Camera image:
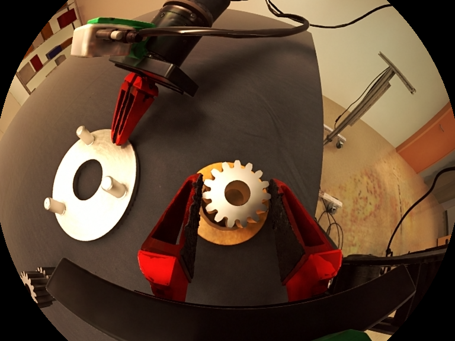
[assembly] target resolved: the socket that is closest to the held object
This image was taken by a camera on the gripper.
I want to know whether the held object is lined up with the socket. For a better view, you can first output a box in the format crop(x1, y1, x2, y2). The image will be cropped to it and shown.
crop(190, 170, 290, 270)
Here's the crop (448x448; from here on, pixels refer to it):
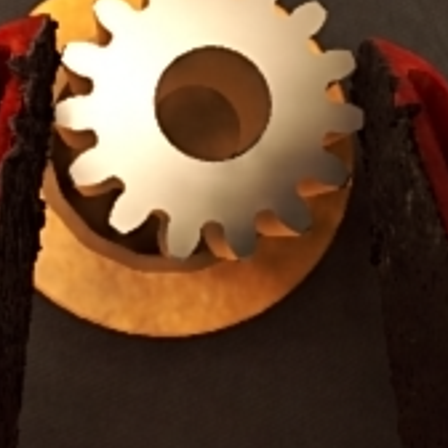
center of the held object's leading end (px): (194, 129)
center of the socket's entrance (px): (167, 139)
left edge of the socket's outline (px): (48, 135)
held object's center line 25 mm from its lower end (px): (212, 103)
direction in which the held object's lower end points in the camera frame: [-0.06, 0.31, 0.95]
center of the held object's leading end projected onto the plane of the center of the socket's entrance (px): (184, 148)
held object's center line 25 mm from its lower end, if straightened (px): (221, 85)
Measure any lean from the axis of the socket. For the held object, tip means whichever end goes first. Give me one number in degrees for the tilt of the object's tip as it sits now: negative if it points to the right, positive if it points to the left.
-3°
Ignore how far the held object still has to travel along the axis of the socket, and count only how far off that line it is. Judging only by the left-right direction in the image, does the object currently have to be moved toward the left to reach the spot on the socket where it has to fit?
Yes
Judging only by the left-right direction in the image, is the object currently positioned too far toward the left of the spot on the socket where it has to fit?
No
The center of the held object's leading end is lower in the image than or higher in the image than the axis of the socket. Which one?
lower
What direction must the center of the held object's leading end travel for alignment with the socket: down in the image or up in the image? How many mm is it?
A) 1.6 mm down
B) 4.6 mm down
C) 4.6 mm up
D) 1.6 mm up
D
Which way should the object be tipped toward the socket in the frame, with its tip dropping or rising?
dropping
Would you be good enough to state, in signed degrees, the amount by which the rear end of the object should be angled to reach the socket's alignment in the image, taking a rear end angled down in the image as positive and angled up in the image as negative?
-6°
